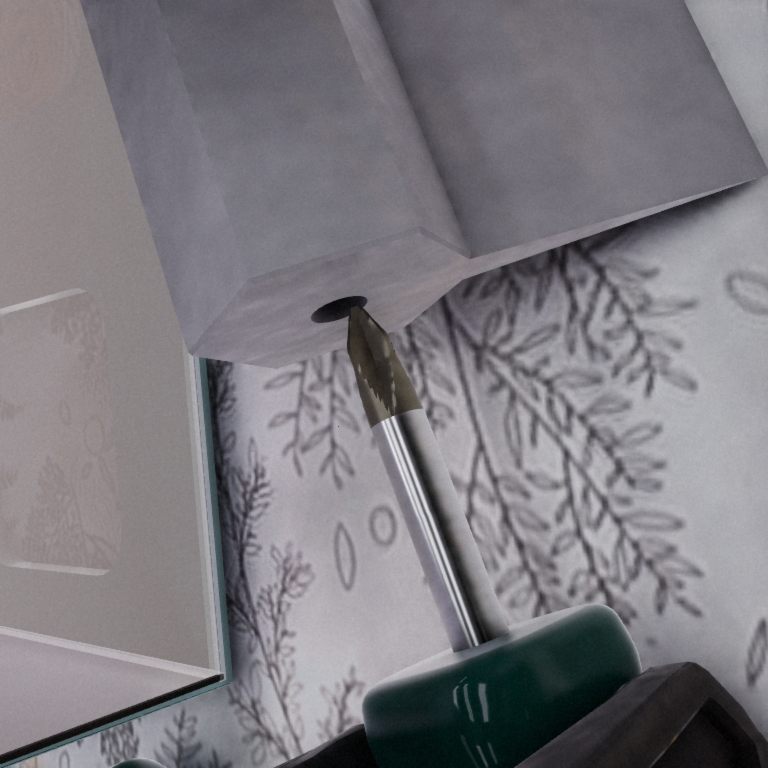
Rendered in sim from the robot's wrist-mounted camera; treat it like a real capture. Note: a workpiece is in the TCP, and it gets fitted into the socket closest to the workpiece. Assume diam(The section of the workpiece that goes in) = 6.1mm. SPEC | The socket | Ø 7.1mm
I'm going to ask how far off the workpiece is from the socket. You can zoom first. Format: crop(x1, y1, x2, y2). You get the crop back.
crop(160, 100, 590, 530)
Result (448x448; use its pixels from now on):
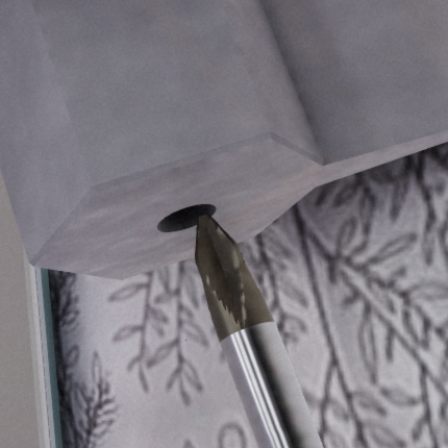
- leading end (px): [203, 216]
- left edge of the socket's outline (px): [157, 229]
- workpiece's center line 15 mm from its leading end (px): [253, 348]
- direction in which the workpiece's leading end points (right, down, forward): [-0.35, -0.91, 0.22]
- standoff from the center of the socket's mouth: 2.8 mm
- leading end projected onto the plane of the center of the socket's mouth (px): [194, 192]
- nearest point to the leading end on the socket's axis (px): [194, 241]

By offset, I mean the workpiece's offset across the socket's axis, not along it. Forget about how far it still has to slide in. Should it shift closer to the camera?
No

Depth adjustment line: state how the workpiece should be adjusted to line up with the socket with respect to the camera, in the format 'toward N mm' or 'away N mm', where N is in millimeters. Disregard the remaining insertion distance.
away 7.1 mm

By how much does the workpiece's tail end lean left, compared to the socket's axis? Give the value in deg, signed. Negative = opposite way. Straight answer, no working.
-1

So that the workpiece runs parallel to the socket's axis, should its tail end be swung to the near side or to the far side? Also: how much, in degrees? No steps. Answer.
near side, 1 deg

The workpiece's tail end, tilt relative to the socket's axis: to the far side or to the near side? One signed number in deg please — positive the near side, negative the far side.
-1

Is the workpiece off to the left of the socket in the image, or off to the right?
It's off to the right.

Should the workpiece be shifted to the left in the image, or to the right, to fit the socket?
It should be shifted to the left.
